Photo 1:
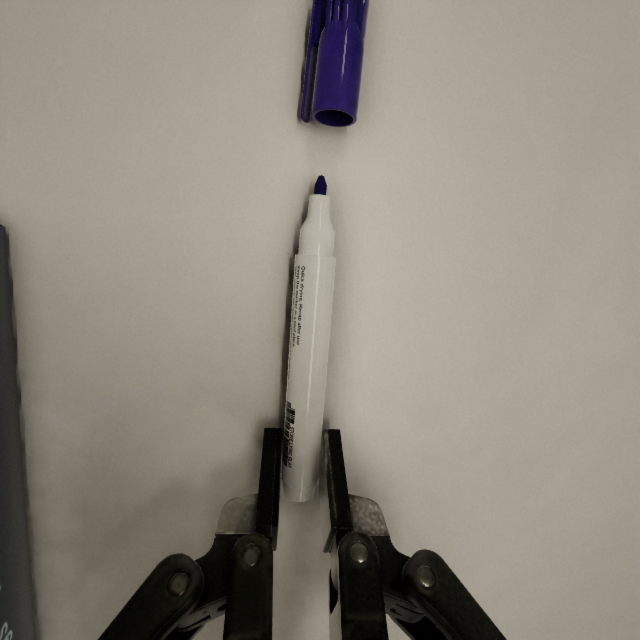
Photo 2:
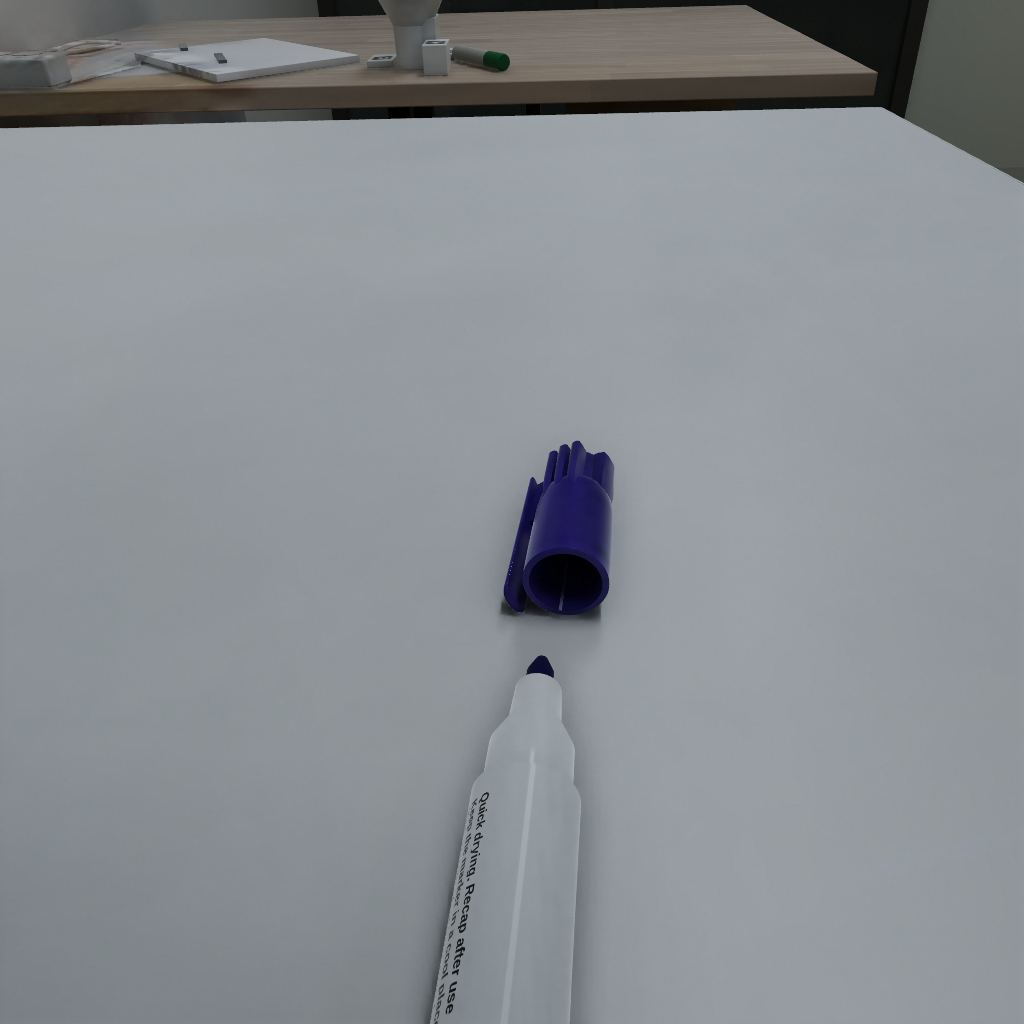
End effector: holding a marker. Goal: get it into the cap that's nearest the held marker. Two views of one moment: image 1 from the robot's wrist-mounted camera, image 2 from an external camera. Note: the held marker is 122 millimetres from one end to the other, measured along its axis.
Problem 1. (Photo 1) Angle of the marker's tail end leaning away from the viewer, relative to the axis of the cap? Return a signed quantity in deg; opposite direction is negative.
-2
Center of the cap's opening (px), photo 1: (334, 118)
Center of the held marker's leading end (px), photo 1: (321, 174)
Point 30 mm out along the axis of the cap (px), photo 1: (324, 208)
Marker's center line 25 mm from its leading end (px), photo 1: (316, 246)
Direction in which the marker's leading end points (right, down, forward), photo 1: [0.07, -0.99, -0.13]
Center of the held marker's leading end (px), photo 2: (542, 657)
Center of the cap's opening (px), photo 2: (565, 583)
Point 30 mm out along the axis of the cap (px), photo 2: (549, 708)
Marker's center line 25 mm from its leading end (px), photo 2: (528, 779)
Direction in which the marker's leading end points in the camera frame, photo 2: [0.11, -0.54, 0.84]
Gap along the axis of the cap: 18.7 mm
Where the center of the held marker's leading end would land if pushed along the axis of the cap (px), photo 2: (553, 584)
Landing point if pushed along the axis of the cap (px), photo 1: (327, 118)
